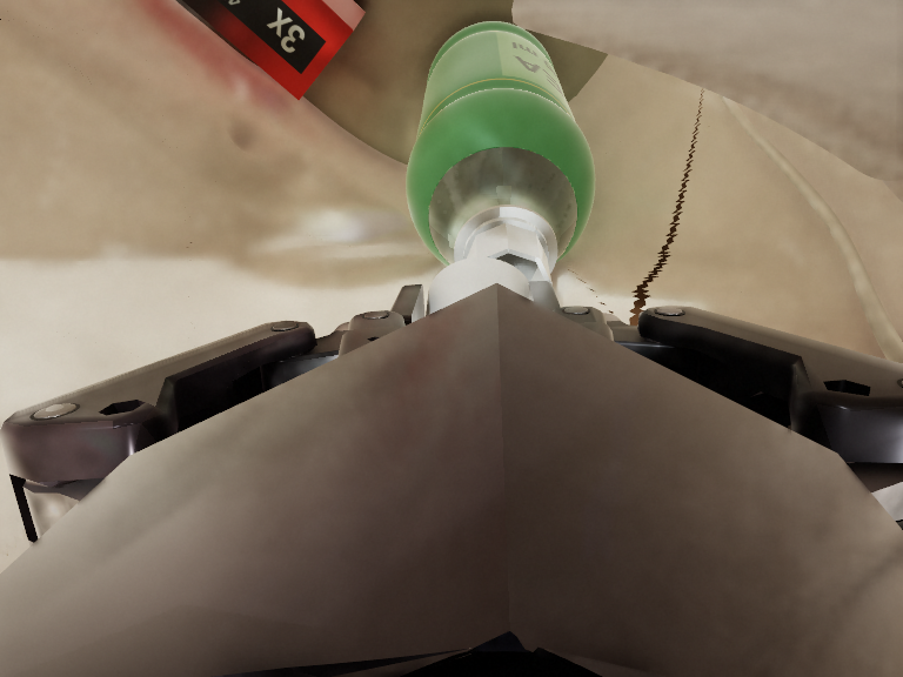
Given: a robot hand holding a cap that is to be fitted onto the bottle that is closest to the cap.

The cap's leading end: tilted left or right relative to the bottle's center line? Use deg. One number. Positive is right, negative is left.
1
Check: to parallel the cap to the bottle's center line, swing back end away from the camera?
No
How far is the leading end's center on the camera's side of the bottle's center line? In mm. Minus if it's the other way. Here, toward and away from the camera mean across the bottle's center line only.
-1.7
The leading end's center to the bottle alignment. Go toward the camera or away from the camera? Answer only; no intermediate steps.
Toward
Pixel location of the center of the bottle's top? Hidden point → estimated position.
(508, 286)
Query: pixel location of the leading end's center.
(480, 300)
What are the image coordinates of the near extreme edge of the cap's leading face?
(477, 257)
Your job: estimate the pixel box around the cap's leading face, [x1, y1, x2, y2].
[427, 257, 533, 338]
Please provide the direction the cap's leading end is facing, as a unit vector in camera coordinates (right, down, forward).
[0.04, -0.68, 0.73]
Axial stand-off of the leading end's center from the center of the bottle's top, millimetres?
3.7 mm
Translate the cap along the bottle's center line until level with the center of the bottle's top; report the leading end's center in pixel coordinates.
(480, 293)
